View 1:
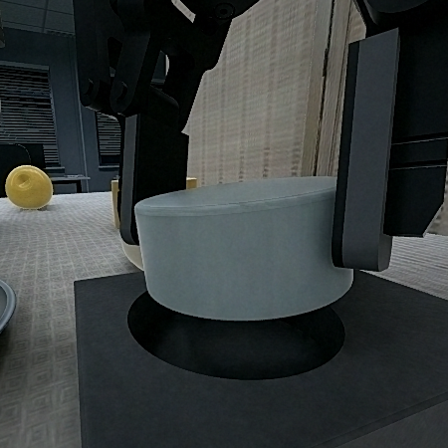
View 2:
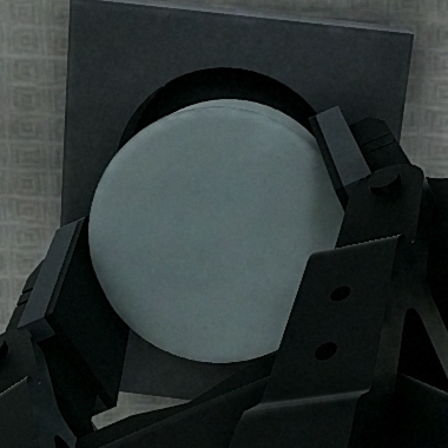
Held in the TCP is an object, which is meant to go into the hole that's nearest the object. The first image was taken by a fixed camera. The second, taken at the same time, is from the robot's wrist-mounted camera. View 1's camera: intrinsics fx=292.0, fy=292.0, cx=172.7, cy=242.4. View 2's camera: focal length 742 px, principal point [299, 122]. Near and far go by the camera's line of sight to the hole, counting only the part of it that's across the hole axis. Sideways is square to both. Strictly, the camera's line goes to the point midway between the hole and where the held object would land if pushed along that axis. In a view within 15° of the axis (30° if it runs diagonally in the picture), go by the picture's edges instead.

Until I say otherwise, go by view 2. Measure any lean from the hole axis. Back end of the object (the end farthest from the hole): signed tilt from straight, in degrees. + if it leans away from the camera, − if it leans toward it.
-5.9°
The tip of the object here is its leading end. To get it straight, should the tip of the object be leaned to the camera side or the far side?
Lean it 5.9° to the camera side.
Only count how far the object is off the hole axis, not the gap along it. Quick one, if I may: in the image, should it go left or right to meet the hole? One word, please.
left
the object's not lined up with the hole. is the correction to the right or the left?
to the left
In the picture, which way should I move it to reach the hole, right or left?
left
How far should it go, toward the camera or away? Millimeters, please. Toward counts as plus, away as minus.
+3.8 mm
